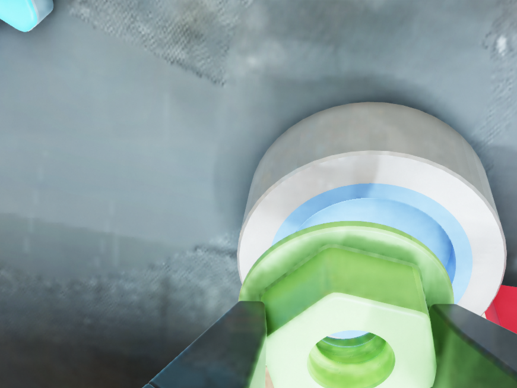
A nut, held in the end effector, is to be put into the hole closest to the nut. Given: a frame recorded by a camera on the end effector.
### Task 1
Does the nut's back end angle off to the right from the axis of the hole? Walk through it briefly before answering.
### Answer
Leading end at (344, 306)
10 mm back along its center line: (349, 351)
If it were straight, that would be at (344, 351)
The difference has a component of 5.6 px to the right
At about 6.68 px/mm, that's 5.6 / 6.68 = 0.8 mm
Its back end leans asin(0.8 / 10) = 5° that way, so its leading end points to the left
Final answer: yes
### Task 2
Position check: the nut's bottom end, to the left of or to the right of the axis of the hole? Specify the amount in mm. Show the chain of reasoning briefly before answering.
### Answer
Leading end at (344, 306), hole at (369, 268)
Gap along the axis ≈ 30.9 mm
Pushed straight in, it lands at (346, 201)
Its miss has a component of 22.1 px to the left
Scale that way ≈ 4.91 px/mm
Offset = 22.1 / 4.91 = 4.5 mm
Final answer: left, 4.5 mm
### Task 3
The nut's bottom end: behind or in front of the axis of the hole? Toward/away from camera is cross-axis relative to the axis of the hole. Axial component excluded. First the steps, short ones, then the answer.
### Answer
Leading end at (344, 306), hole at (369, 268)
Gap along the axis ≈ 30.9 mm
Pushed straight in, it lands at (346, 201)
Its miss has a component of 67.6 px toward the viewer
Scale that way ≈ 3.93 px/mm
Offset = 67.6 / 3.93 = 17.2 mm
Final answer: in front
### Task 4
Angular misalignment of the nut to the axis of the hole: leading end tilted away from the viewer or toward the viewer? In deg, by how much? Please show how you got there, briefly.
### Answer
If it were straight, the nut would be seen about 42° from end-on
It's seen about 41° from end-on
Its back end leans 42 - 41 = 1° toward the viewer, so its leading end points away from the viewer
Final answer: away, 1°
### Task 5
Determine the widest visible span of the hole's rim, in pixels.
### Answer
171 px
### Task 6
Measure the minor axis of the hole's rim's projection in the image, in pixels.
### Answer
132 px
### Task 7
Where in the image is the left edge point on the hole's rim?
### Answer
(284, 269)
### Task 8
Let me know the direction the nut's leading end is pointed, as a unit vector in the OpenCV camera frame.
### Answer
[0.00, -0.56, 0.83]
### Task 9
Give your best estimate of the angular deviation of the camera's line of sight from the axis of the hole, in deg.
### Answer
39°
